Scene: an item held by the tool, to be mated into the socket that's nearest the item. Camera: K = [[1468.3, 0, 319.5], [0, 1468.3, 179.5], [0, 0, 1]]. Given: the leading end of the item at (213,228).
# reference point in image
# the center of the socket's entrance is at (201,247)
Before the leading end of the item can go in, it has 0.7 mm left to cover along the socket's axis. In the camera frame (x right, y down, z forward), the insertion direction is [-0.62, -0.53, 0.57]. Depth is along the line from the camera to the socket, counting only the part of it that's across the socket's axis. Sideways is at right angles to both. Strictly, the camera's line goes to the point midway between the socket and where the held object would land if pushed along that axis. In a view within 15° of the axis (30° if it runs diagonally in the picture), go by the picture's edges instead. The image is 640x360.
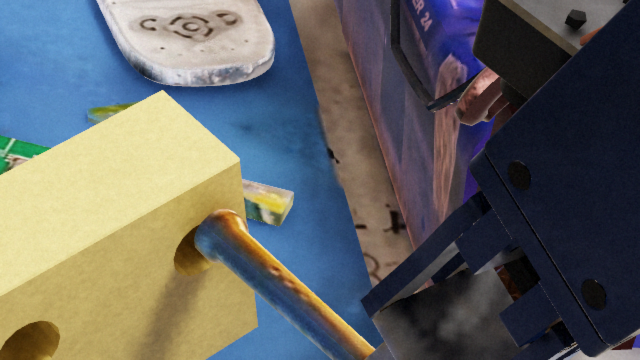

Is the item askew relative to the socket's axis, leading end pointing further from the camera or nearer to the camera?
further
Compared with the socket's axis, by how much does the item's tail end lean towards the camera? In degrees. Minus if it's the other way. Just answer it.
2
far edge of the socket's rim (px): (216,261)
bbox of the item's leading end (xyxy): [191, 206, 234, 250]
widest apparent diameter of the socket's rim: 68 px
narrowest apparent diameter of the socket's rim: 40 px
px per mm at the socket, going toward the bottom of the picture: 3.6
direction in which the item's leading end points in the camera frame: [-0.63, -0.50, 0.59]
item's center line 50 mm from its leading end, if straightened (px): (324,334)
